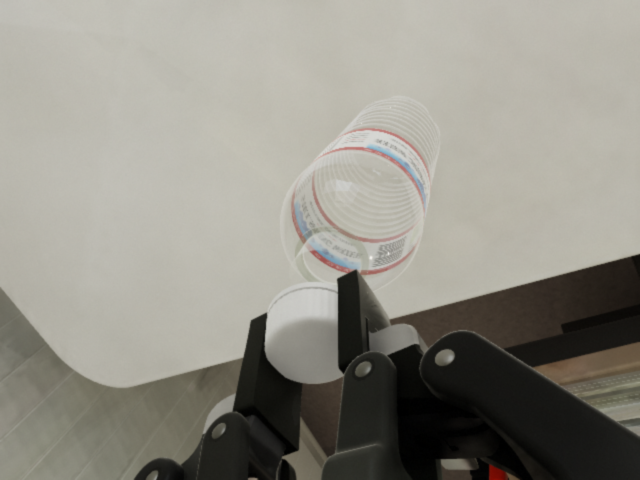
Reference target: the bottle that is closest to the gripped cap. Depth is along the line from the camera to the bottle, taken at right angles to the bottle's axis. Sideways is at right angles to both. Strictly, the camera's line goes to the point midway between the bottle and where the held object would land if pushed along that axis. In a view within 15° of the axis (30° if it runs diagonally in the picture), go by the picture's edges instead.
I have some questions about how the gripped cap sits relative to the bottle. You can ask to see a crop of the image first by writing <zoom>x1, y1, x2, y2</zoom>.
<zoom>180, 140, 440, 400</zoom>
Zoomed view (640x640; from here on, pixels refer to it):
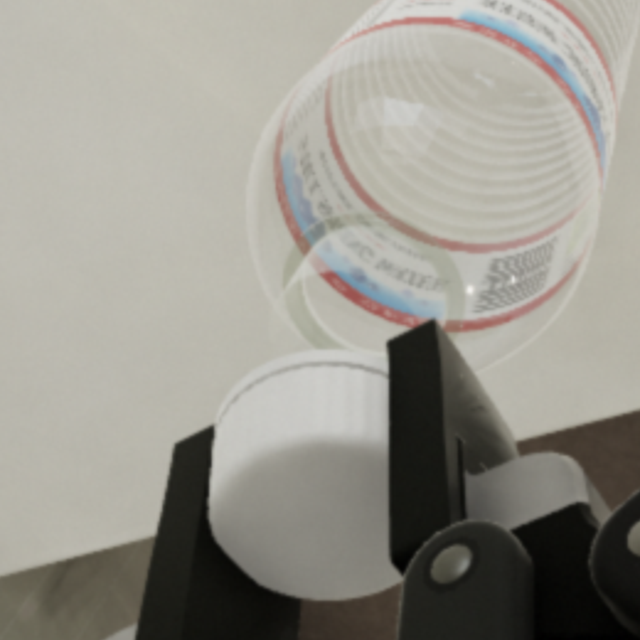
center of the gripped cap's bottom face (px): (327, 436)
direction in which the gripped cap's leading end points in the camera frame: [-0.02, -0.55, 0.83]
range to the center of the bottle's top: 18.1 cm
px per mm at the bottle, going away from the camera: 5.3
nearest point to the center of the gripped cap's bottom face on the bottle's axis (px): (289, 449)
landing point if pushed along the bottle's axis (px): (402, 286)

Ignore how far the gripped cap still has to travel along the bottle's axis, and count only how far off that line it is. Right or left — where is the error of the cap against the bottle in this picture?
Right

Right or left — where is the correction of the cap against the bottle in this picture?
Left

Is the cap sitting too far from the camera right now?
No

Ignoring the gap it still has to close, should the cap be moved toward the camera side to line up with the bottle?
No
